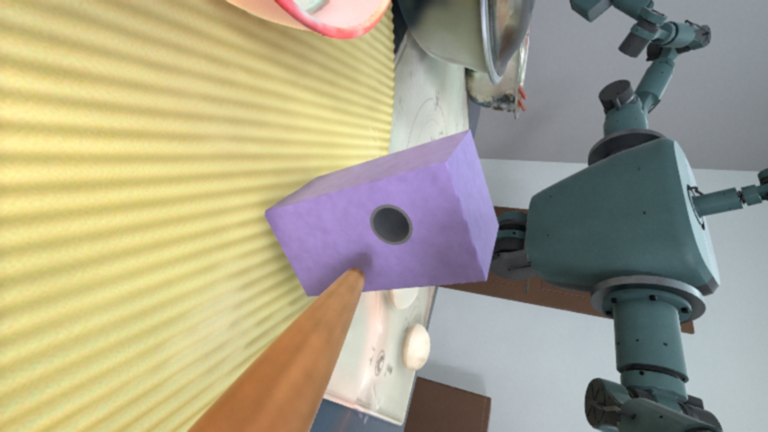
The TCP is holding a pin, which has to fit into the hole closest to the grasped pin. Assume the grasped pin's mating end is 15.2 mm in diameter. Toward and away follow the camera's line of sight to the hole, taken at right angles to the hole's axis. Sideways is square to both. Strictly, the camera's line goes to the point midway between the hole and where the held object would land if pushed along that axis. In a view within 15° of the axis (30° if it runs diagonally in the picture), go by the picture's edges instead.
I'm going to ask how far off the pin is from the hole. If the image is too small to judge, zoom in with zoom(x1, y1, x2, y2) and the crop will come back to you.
zoom(230, 180, 460, 410)
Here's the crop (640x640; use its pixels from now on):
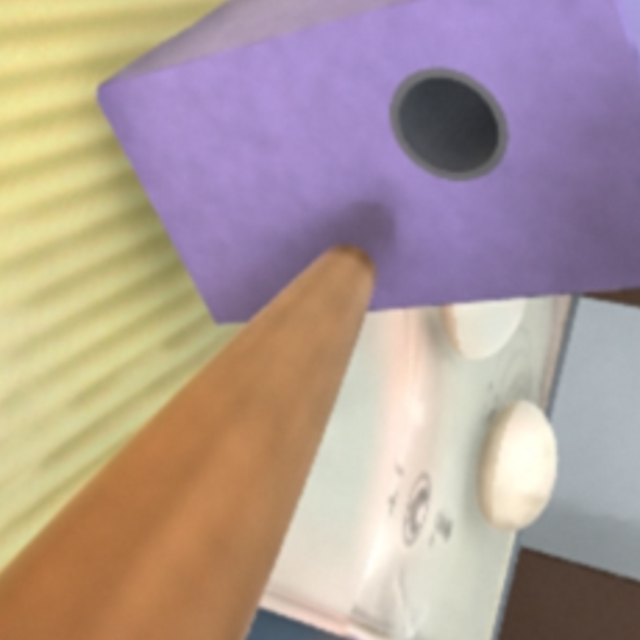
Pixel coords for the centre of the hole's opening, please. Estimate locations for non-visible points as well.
(447, 125)
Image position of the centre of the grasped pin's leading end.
(350, 267)
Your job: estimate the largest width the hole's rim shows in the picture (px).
107
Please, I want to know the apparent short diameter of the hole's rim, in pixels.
86
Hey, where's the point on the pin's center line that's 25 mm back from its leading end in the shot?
(272, 388)
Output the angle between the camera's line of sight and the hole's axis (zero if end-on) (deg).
35.8
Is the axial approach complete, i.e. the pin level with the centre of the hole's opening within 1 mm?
no
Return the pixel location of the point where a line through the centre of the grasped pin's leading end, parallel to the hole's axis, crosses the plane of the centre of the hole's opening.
(433, 158)
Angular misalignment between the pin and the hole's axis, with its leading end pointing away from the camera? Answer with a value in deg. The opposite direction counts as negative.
7.0
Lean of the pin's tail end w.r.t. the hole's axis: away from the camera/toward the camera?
toward
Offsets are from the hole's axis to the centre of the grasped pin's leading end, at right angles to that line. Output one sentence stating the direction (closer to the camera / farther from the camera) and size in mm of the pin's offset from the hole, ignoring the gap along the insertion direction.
The pin is 6.8 mm farther from the camera.
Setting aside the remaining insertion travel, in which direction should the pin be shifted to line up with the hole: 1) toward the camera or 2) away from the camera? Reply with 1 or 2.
1
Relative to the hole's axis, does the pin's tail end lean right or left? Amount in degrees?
2.8° right
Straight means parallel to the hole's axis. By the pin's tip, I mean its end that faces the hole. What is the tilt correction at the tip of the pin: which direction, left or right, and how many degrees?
Right, 2.8°
